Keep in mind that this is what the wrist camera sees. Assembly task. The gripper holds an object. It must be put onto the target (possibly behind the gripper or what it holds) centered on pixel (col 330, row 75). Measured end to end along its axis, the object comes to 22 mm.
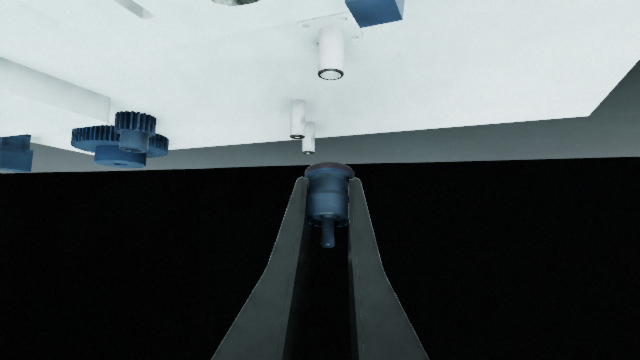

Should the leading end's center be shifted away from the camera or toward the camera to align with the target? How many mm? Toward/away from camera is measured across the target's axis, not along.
Away, 9.7 mm
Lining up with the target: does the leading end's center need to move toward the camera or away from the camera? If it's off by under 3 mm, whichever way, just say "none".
Away
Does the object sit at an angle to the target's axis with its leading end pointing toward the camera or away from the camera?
Away
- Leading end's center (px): (329, 171)
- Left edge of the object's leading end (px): (304, 171)
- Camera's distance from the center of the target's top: 13.2 cm
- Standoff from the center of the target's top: 32.9 mm
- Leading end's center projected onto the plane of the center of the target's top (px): (331, 62)
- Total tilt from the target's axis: 16°
